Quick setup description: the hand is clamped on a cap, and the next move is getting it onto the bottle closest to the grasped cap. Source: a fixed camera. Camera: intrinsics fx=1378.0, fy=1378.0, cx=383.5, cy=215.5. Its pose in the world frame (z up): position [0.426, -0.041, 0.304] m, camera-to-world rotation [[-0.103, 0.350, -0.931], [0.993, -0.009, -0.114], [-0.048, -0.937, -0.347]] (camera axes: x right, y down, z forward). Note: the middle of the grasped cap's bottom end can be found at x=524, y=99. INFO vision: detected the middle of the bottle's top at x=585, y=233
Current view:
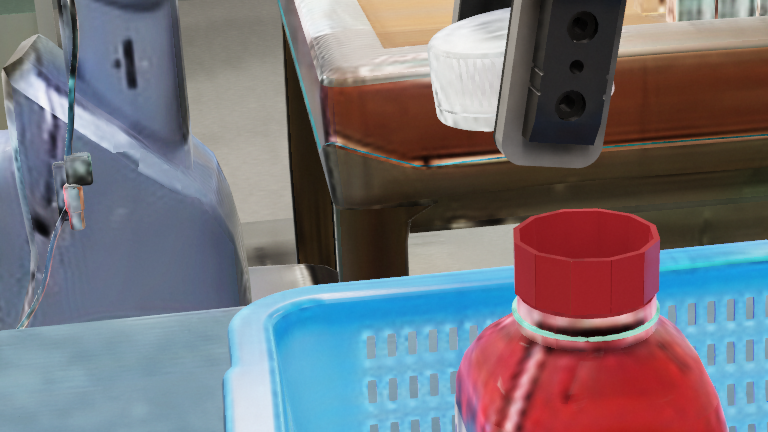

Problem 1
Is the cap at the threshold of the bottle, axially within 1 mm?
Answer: No

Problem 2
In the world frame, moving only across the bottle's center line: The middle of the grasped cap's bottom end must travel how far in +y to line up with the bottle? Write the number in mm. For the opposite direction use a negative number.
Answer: 14

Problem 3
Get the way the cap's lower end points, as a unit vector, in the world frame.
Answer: [-0.04, 0.13, -0.99]

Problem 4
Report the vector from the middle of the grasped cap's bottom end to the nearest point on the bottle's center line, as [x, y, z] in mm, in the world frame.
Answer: [-2.3, 13.6, 0.0]

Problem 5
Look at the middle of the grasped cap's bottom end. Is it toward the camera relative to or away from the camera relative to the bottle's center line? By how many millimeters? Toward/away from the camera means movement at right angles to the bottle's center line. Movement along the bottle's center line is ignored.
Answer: Toward, 2 mm

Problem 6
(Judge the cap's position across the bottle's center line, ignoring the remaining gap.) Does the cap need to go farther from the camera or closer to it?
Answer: Farther from the camera, by 2 mm.

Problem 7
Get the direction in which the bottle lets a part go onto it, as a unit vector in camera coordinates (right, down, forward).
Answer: [0.05, 0.94, 0.35]

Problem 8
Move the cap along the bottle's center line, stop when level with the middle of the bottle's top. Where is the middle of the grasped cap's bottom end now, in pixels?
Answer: x=526, y=237

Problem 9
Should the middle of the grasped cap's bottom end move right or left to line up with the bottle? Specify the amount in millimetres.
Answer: Right, 14 mm

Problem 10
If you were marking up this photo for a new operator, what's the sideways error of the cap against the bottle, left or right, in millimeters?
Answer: Left, 14 mm

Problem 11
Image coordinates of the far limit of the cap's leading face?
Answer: x=526, y=73

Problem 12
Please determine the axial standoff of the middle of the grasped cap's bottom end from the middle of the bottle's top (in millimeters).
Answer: 33 mm

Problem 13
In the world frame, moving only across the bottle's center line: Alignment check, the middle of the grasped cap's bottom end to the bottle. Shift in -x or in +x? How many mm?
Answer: -x, 2 mm

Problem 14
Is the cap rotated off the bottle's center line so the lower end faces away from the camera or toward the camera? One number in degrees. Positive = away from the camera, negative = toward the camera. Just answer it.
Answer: 2

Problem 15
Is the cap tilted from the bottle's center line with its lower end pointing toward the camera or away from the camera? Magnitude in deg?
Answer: Away, 2 degrees

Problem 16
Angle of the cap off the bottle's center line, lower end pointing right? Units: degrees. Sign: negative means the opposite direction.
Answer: 7

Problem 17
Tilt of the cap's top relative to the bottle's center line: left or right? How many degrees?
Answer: Left, 7 degrees

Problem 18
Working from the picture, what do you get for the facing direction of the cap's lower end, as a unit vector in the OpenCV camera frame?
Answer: [0.18, 0.91, 0.37]

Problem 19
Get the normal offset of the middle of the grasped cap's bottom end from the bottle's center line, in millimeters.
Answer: 14 mm
